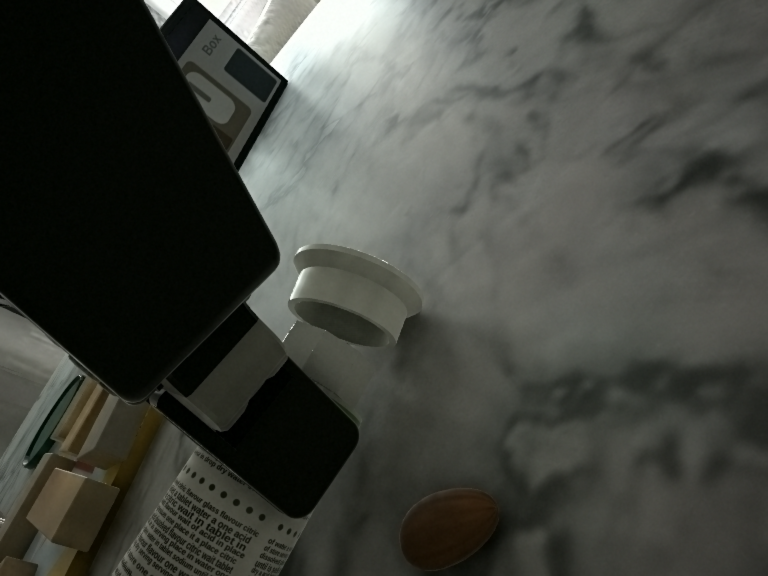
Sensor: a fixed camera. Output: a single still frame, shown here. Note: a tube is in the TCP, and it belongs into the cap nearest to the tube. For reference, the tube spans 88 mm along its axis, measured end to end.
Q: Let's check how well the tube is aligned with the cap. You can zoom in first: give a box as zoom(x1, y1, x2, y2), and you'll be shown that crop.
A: zoom(90, 166, 500, 576)
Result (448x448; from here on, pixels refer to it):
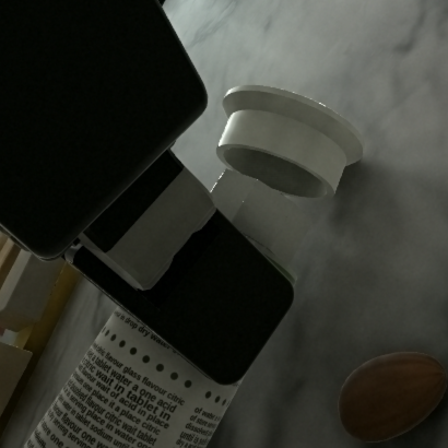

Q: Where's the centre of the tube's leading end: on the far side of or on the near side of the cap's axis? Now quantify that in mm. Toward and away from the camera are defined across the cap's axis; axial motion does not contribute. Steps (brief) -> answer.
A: Leading end at (265,199), cap at (274,174)
Gap along the axis ≈ 6.3 mm
Pushed straight in, it lands at (275,173)
Its miss has a component of 0.5 px to the near side
Scale that way ≈ 1.26 px/mm
Offset = 0.5 / 1.26 = 0.4 mm
Final answer: 0.4 mm to the near side

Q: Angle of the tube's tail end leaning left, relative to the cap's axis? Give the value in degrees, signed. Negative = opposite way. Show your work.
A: Leading end at (265,199)
50 mm back along its center line: (130,420)
If it were straight, that would be at (170,438)
The difference has a component of 43.7 px left
At about 5.29 px/mm, that's 43.7 / 5.29 = 8.3 mm
Its tail end leans asin(8.3 / 50) = 10° that way, so its leading end points right
Final answer: 10

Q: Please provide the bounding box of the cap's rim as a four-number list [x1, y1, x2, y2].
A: [223, 147, 327, 197]

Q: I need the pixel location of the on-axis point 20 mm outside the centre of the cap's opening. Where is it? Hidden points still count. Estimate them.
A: (241,257)

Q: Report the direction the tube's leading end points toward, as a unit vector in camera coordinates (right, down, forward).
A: [0.47, -0.79, 0.38]

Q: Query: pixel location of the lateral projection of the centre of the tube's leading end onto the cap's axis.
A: (264,199)
